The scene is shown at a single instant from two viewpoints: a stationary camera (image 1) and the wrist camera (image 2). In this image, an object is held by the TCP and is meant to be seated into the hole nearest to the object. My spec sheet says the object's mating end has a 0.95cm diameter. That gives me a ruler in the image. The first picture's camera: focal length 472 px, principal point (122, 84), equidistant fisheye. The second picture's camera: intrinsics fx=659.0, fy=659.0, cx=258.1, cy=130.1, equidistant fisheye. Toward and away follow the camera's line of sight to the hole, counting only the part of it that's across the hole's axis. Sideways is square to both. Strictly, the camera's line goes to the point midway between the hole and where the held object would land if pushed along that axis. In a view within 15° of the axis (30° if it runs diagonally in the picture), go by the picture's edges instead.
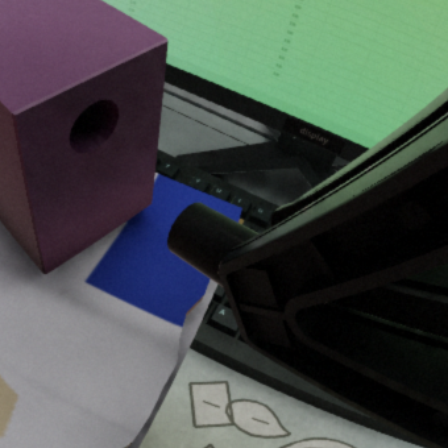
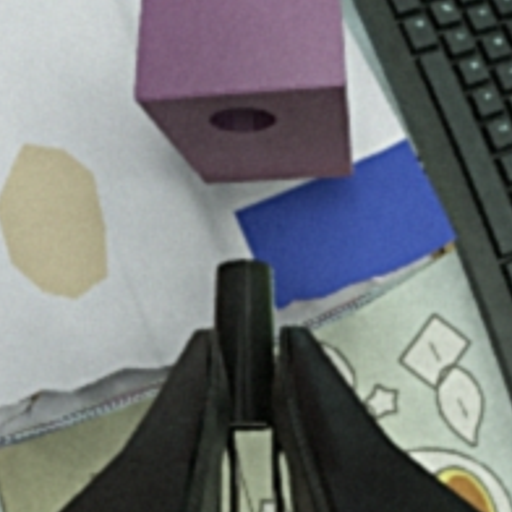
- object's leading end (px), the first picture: (187, 227)
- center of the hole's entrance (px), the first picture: (94, 127)
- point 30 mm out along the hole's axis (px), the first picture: (225, 235)
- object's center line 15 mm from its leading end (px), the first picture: (265, 274)
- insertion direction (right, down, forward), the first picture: [-0.65, -0.47, 0.59]
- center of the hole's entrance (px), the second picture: (242, 120)
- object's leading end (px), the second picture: (243, 268)
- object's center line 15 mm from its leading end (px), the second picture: (244, 360)
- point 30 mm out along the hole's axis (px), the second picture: (243, 306)
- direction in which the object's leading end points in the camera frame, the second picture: [-0.01, -0.84, 0.54]
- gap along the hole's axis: 23.6 mm
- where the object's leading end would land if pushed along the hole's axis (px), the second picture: (243, 129)
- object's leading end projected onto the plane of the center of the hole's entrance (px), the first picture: (92, 145)
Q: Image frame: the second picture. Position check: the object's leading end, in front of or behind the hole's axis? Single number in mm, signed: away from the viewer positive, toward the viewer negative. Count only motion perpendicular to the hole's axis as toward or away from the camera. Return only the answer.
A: 4.2
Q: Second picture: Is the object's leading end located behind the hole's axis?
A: yes
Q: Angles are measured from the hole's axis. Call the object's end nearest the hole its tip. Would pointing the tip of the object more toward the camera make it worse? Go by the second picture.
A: No
